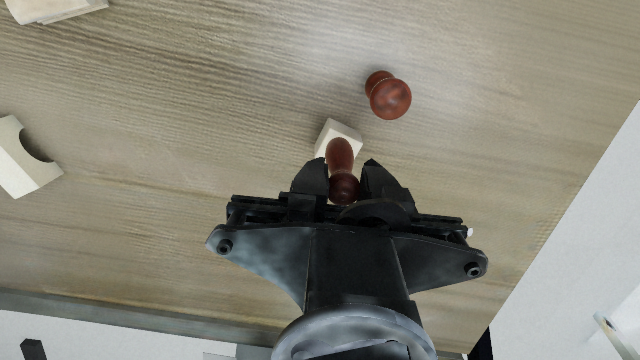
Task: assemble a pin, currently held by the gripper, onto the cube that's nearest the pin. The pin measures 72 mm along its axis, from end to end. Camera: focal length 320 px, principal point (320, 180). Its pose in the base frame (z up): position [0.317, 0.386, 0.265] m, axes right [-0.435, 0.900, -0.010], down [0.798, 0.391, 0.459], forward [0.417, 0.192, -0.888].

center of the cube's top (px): (338, 151)
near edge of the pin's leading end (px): (337, 136)
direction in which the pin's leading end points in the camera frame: [0.02, -0.42, 0.91]
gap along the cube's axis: 28 mm
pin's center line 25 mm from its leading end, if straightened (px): (340, 163)
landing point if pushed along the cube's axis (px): (337, 135)
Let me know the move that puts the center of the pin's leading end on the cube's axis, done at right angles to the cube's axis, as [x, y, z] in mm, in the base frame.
[11.5, 7.2, 0.0]
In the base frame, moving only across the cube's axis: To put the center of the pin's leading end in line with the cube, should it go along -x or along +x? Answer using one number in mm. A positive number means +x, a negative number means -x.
+11
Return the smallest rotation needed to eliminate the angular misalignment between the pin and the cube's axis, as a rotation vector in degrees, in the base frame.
[-1, 2, 0]
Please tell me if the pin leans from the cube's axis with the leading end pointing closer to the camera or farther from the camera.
farther
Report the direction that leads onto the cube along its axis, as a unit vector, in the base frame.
[0.00, 0.00, -1.00]
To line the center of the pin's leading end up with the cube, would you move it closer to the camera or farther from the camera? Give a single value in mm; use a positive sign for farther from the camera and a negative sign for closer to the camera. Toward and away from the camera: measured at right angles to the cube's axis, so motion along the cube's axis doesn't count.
+14
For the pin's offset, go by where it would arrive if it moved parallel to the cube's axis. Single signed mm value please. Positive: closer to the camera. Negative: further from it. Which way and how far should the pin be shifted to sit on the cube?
-14
